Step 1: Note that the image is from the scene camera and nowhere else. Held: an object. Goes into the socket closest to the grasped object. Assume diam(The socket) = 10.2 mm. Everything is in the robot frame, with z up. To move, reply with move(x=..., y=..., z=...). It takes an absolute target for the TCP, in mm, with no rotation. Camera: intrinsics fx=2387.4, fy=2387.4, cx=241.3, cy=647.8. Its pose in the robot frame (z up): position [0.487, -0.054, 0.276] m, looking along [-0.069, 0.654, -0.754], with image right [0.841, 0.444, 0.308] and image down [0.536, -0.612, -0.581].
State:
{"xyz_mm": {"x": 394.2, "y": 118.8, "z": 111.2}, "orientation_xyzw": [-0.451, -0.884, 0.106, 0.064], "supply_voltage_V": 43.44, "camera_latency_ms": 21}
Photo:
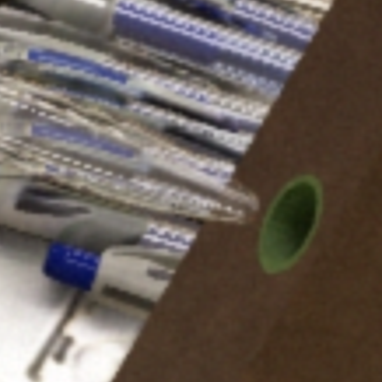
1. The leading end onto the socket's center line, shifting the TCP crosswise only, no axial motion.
move(x=392.7, y=120.5, z=110.2)
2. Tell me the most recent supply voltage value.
43.44 V
